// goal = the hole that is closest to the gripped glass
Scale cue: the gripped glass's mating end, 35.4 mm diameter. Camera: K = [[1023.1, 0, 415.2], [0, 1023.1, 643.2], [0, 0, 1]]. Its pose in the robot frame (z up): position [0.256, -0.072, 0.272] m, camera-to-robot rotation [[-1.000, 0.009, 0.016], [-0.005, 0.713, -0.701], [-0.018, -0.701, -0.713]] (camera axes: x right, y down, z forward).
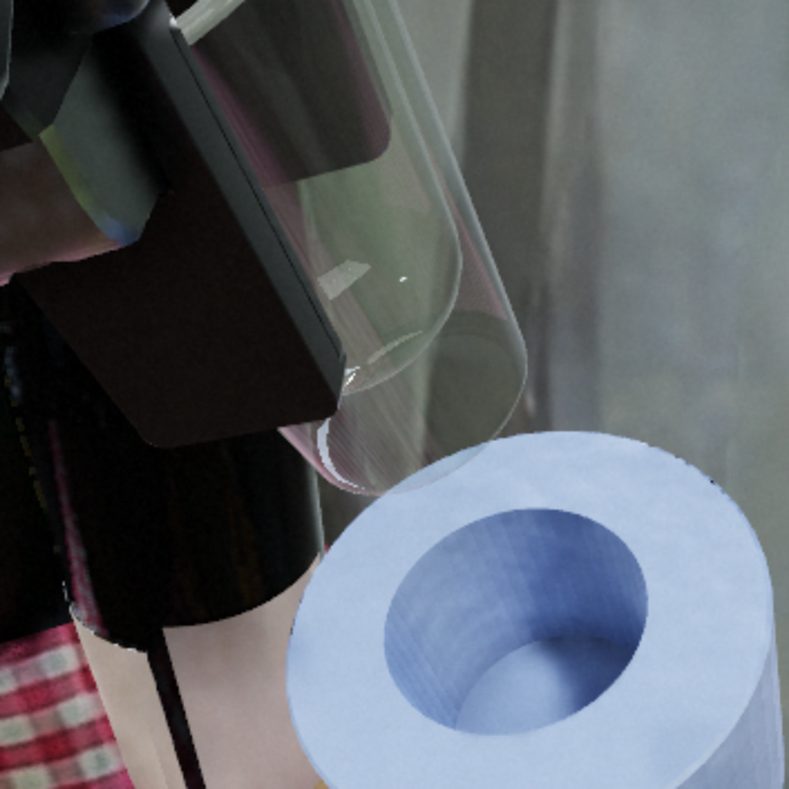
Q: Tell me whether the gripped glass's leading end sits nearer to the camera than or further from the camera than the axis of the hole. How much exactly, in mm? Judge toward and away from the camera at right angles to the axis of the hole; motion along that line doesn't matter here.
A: 18.7 mm further
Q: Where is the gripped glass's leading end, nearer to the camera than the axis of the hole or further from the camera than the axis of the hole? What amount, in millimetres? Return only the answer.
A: 18.7 mm further
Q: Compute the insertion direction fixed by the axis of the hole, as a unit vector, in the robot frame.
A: [-0.30, -0.18, -0.94]
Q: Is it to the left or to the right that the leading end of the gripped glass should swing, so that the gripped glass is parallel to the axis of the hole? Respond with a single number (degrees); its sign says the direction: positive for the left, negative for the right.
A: 7
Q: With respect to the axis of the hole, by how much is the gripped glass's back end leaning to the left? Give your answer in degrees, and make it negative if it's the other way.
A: 7
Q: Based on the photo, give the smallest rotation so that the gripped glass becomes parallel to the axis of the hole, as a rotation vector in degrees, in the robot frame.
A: [-1, -8, 2]
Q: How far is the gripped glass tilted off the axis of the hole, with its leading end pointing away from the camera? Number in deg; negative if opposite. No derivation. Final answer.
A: -3
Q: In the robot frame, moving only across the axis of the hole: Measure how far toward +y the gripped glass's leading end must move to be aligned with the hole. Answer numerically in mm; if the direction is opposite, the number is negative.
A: 17.9
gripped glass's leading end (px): [421, 408]
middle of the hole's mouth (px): [510, 614]
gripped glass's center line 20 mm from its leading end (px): [343, 287]
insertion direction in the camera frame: [0.32, 0.53, 0.79]
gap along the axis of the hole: 22.8 mm
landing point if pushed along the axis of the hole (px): [470, 519]
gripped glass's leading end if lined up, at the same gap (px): [463, 507]
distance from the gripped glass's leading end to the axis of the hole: 18.7 mm
